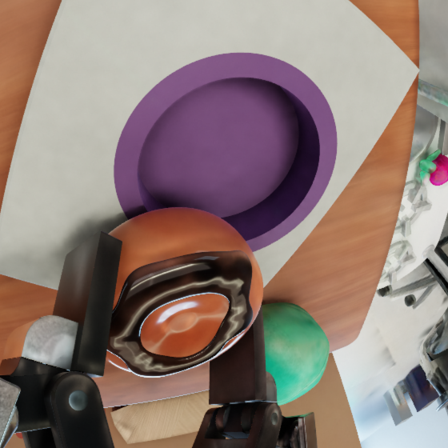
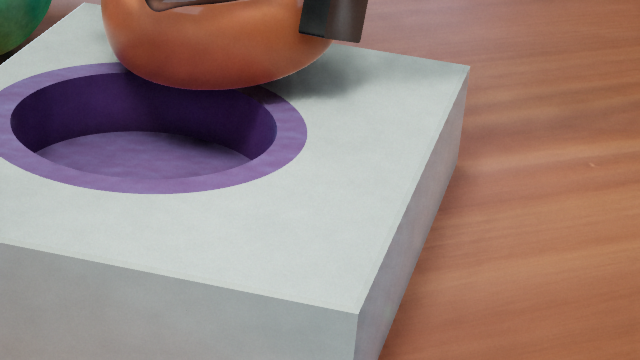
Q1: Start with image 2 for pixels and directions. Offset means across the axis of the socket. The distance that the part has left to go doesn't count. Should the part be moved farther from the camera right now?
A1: No

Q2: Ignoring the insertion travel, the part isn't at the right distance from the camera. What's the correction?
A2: Bring it closer to the camera.

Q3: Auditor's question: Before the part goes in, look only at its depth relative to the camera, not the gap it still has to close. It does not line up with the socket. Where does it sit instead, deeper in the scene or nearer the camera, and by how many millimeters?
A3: Deeper in the scene, 39 mm

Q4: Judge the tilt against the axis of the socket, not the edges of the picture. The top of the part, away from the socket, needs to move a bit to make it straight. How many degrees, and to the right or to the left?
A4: 9° to the right

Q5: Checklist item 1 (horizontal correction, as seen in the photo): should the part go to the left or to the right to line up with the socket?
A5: Left

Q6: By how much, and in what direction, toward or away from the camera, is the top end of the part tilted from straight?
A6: 8° toward the camera

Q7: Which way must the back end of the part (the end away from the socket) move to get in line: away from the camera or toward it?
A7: Away from the camera
